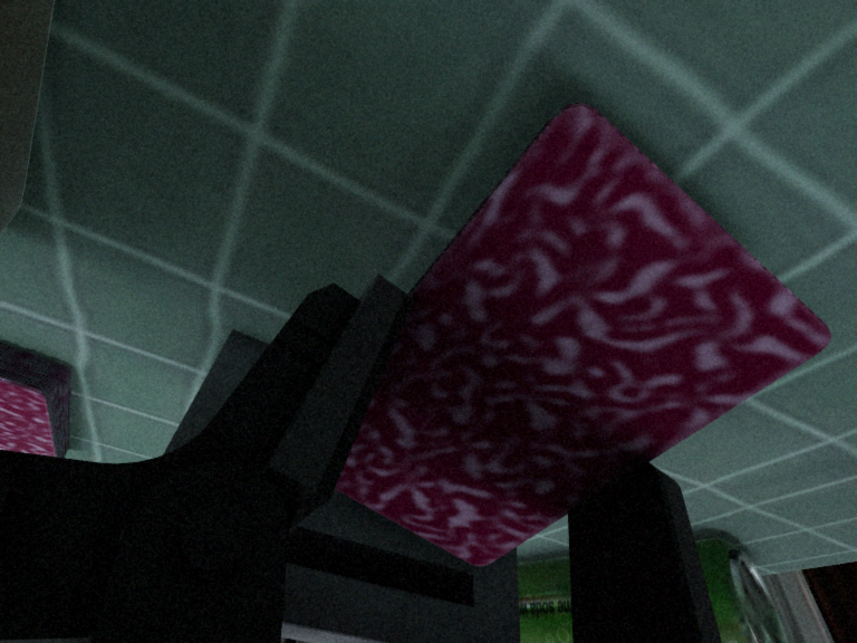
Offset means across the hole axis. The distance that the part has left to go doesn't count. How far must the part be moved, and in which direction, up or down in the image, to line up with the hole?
9.8 mm down

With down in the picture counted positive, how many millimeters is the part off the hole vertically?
-9.8 mm

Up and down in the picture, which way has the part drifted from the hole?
Up

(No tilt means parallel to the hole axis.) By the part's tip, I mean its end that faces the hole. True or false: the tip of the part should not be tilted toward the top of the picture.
False

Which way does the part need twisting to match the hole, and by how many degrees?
Counterclockwise, 10.1°

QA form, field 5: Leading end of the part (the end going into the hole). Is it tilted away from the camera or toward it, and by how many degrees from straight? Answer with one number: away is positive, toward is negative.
-11.5°

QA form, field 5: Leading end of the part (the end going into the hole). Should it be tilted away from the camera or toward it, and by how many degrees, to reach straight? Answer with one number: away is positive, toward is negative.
11.5°

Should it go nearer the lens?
No

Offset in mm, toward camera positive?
3.3 mm
